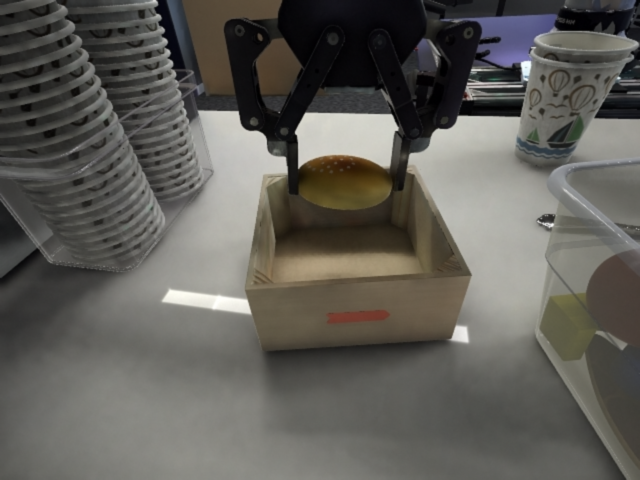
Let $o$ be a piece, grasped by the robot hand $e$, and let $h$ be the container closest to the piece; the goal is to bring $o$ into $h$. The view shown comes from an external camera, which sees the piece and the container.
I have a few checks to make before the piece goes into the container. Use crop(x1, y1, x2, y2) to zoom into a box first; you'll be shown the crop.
crop(160, 0, 520, 360)
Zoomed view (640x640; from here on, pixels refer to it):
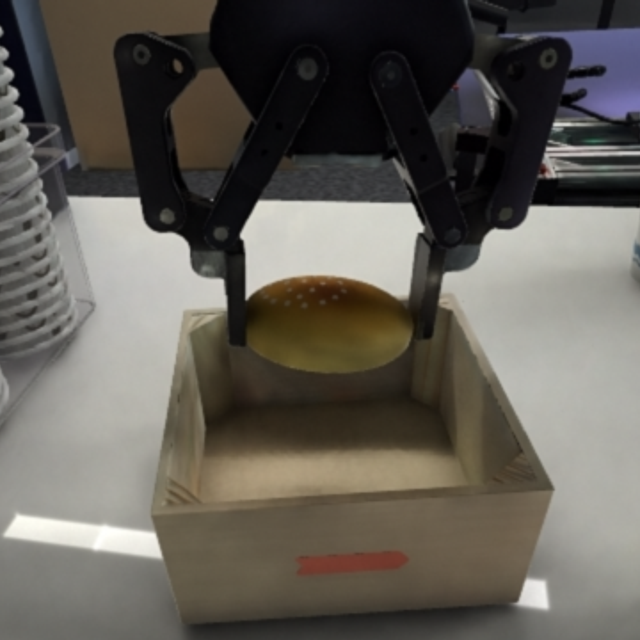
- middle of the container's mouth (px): (331,382)
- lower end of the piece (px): (325,333)
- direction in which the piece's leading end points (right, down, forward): [-0.03, 0.82, 0.58]
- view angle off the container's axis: 53 deg
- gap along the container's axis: 14.0 mm
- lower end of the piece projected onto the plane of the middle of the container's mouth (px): (325,361)
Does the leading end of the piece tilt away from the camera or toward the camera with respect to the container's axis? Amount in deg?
toward, 6 deg
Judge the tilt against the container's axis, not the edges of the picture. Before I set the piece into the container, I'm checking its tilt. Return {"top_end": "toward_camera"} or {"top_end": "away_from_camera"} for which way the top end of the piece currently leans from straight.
{"top_end": "away_from_camera"}
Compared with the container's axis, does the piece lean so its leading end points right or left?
left
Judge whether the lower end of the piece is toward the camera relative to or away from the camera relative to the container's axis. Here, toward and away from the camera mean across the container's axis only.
away
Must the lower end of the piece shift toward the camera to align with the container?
yes
